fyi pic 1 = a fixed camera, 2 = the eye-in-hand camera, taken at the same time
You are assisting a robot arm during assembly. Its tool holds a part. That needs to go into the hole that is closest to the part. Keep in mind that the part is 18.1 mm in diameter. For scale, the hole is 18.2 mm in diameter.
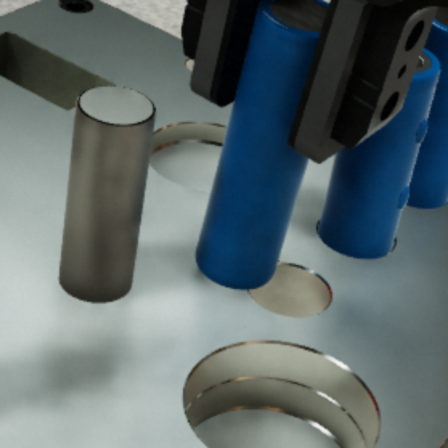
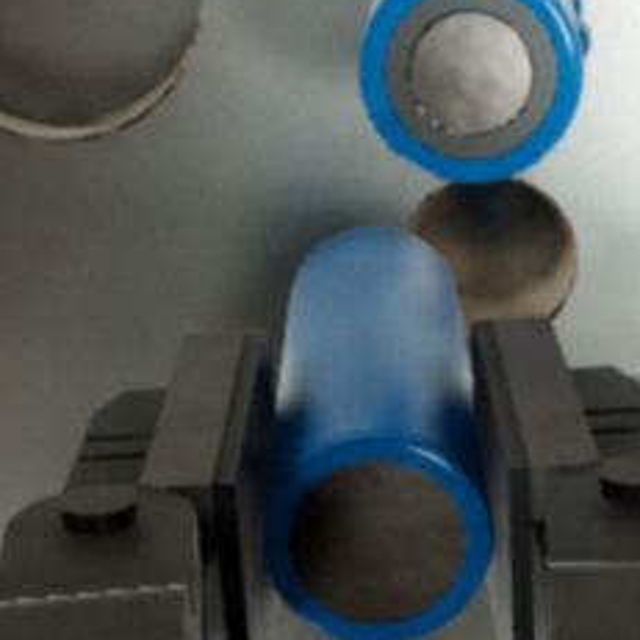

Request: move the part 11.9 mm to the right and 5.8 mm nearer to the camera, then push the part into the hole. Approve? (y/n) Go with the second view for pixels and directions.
No. Swing the part's rear end 3° to the left, pivoting on its leading end. Then make that move, and slide it straight in.
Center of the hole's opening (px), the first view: (289, 289)
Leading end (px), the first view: (234, 264)
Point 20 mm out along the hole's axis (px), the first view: (306, 216)
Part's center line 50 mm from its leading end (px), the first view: (287, 73)
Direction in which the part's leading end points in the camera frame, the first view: [-0.24, 0.79, 0.57]
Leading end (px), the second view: (374, 305)
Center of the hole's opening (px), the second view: (489, 260)
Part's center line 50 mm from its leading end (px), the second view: (376, 478)
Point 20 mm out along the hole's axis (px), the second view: (489, 318)
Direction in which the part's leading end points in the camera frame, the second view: [-0.09, -0.37, 0.92]
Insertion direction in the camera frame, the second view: [-0.03, -0.39, 0.92]
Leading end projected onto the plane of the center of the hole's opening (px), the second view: (375, 299)
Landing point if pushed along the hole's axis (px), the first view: (232, 271)

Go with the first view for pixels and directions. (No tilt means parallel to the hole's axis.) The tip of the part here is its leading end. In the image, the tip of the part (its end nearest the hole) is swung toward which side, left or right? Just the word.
left

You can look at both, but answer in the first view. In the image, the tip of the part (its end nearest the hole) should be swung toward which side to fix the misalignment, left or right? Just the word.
right

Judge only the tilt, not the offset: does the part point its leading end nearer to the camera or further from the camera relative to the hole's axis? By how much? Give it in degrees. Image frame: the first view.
Further, 1°

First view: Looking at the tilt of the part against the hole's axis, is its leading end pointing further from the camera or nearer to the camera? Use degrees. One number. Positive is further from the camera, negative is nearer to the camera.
1
